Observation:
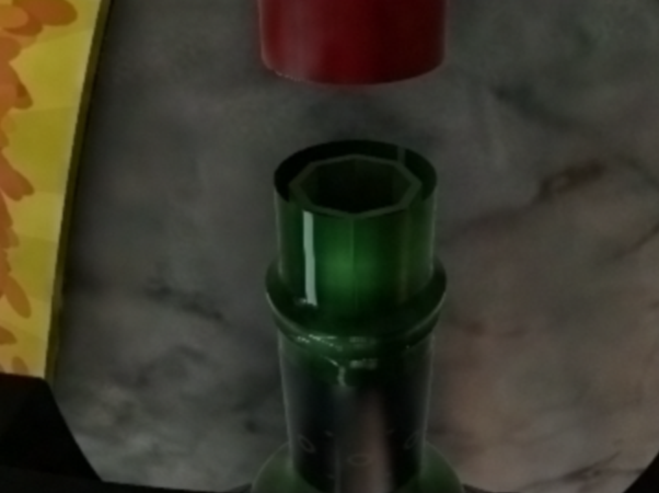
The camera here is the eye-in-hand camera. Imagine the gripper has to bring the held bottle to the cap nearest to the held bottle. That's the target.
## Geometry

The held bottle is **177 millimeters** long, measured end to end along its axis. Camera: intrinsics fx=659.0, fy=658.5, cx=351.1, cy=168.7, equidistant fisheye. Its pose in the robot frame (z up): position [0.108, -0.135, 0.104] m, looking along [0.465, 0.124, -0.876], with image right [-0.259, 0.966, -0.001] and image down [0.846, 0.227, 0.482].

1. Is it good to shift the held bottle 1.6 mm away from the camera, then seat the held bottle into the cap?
Yes. It's already straight, so go ahead.
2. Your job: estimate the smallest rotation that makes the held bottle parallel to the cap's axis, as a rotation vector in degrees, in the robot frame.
[0, 1, 0]
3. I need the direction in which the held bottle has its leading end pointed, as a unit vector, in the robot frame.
[-0.96, -0.27, -0.01]
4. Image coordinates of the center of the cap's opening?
x=354, y=52
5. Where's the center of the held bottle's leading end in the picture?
x=355, y=175
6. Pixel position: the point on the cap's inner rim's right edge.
x=442, y=51
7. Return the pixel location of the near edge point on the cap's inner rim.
x=354, y=84
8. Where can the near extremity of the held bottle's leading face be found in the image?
x=355, y=218
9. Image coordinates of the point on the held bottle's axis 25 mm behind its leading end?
x=356, y=315
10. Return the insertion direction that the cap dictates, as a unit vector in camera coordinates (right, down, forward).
[-0.01, -0.88, -0.48]
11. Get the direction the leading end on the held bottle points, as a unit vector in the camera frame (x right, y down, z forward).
[-0.01, -0.88, -0.47]
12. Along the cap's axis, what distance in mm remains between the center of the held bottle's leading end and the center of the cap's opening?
17.0 mm
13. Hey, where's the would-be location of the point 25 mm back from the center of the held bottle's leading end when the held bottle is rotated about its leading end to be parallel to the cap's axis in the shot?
x=357, y=314
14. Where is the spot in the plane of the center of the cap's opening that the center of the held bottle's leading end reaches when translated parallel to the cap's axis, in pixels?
x=353, y=56
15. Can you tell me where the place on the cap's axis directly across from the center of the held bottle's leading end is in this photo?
x=355, y=169
